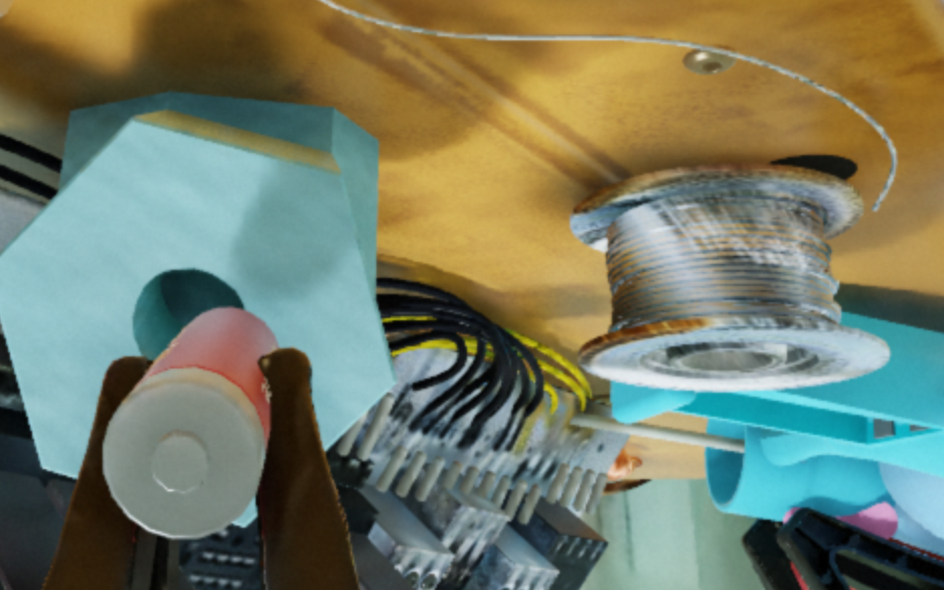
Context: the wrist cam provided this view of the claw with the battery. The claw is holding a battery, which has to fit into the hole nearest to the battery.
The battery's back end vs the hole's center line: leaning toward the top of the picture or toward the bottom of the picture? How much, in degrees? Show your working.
Leading end at (228, 359)
50 mm back along its center line: (181, 458)
If it were straight, that would be at (193, 505)
The difference has a component of 45.9 px toward the top of the picture
At about 11.11 px/mm, that's 45.9 / 11.11 = 4.1 mm
Its back end leans asin(4.1 / 50) = 5° that way, so its leading end points toward the bottom of the picture
Answer: Up, 5 deg
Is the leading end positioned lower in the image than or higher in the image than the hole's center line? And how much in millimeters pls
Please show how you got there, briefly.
Leading end at (228, 359), hole at (188, 324)
Gap along the axis ≈ 5.5 mm
Pushed straight in, it lands at (231, 348)
Its miss has a component of 23.6 px toward the bottom of the picture
Scale that way ≈ 7.03 px/mm
Offset = 23.6 / 7.03 = 3.4 mm
Answer: Lower, 3.4 mm
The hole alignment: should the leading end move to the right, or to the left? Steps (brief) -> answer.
Leading end at (228, 359), hole at (188, 324)
Gap along the axis ≈ 5.5 mm
Pushed straight in, it lands at (231, 348)
Its miss has a component of 42.5 px to the right
Scale that way ≈ 7.1 px/mm
Offset = 42.5 / 7.1 = 6.0 mm
Answer: Left
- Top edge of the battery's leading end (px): (229, 305)
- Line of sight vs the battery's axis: 11 deg
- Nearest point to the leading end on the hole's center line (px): (184, 333)
